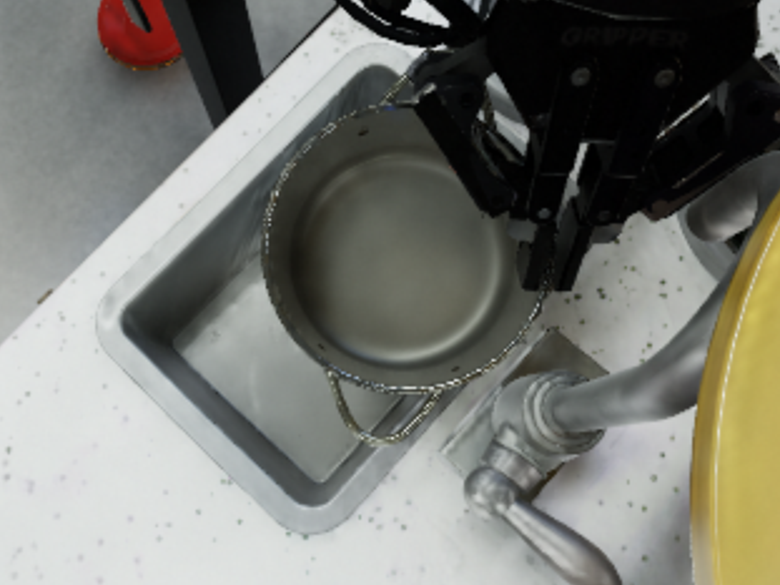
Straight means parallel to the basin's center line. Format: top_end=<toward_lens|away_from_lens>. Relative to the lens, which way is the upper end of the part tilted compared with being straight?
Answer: top_end=toward_lens

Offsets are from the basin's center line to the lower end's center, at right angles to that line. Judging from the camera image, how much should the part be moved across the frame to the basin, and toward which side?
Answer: 29.3 mm toward the left

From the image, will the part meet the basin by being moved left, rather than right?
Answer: Yes
